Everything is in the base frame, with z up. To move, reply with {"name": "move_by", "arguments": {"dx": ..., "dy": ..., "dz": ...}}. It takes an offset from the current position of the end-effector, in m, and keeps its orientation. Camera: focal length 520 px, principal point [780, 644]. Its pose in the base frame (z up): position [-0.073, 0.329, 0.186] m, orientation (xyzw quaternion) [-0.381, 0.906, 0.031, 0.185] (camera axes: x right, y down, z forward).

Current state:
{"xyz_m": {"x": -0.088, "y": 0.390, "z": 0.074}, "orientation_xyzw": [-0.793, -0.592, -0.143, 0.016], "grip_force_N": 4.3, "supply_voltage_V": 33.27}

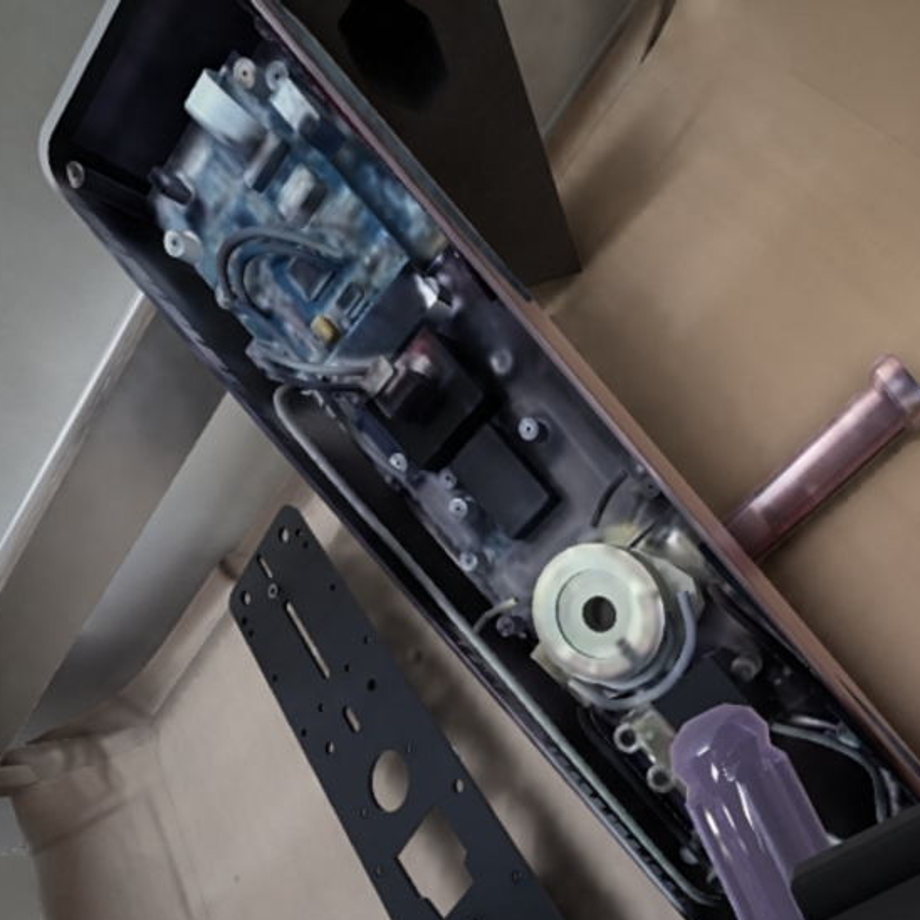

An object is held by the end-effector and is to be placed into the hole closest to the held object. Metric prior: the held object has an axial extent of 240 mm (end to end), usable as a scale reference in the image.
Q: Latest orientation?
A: [-0.793, -0.592, -0.143, 0.016]
